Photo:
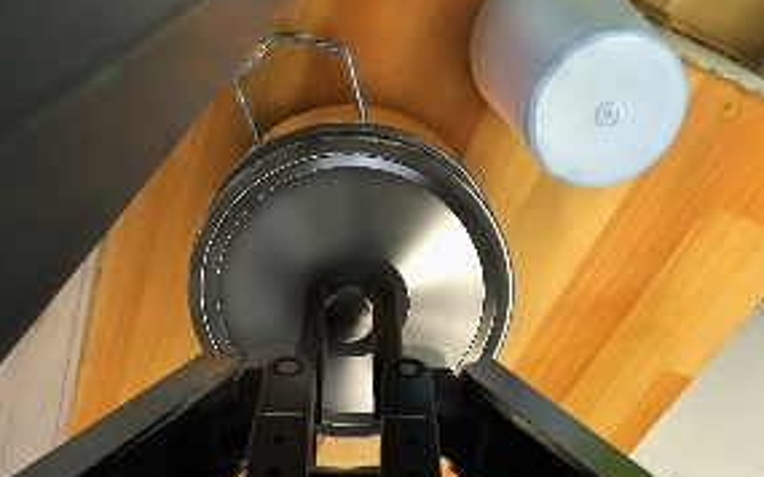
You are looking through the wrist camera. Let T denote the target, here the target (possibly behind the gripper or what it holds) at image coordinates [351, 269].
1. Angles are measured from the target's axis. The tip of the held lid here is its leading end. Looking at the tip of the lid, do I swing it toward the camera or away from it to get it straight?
Toward
